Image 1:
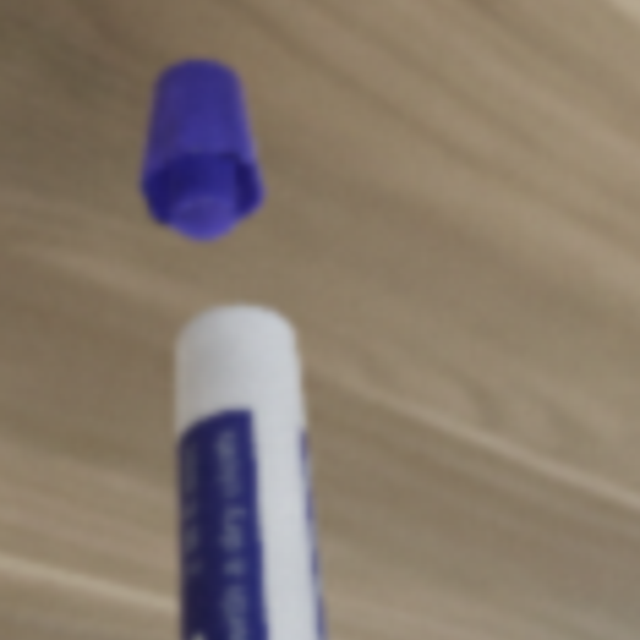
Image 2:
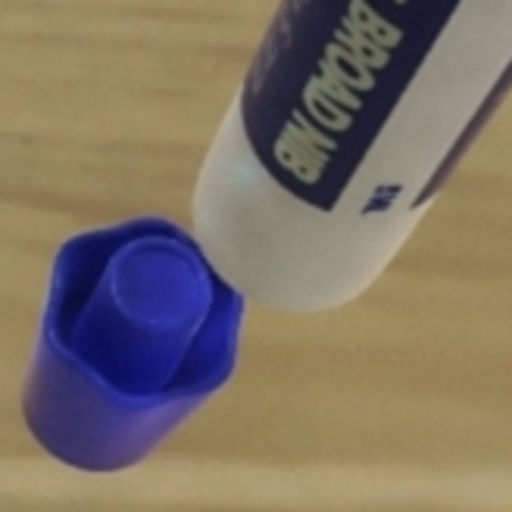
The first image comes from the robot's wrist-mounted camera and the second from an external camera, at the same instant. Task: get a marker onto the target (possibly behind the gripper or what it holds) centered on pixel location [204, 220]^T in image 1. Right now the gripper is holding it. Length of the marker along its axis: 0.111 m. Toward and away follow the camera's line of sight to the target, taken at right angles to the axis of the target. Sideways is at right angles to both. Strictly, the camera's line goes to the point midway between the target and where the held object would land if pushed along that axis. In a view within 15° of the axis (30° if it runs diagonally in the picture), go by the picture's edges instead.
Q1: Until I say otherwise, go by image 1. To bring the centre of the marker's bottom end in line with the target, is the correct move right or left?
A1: left
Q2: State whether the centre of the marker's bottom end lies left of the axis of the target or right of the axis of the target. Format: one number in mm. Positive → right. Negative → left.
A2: 3.5
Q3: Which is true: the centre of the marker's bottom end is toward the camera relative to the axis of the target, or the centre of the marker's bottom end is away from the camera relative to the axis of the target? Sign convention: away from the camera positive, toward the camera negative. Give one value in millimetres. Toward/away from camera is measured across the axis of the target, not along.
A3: 6.2
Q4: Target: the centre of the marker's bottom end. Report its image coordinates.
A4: (236, 341)
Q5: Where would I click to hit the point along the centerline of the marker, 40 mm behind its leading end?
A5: (251, 602)
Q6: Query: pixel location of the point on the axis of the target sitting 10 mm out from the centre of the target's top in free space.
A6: (207, 270)
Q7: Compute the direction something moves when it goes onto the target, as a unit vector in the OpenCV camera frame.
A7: [-0.11, -0.72, 0.68]
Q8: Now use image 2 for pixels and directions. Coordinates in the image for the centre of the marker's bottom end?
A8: (291, 220)
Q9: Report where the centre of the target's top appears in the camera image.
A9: (159, 284)
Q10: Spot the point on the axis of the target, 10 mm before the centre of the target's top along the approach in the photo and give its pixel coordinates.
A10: (186, 235)
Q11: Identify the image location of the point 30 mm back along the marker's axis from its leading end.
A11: (405, 26)
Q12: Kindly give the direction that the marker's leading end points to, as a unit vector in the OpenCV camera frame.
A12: [-0.14, 0.29, 0.95]
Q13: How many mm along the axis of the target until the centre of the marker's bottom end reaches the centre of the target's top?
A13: 18.6 mm
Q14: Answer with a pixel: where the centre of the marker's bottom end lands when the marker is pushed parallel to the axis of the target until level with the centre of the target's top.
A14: (232, 313)
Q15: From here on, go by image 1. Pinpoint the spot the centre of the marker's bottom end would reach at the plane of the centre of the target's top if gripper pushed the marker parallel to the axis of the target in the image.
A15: (229, 245)
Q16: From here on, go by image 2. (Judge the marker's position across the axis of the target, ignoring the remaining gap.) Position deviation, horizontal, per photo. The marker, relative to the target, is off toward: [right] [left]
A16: Right
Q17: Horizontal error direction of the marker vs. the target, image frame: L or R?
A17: R
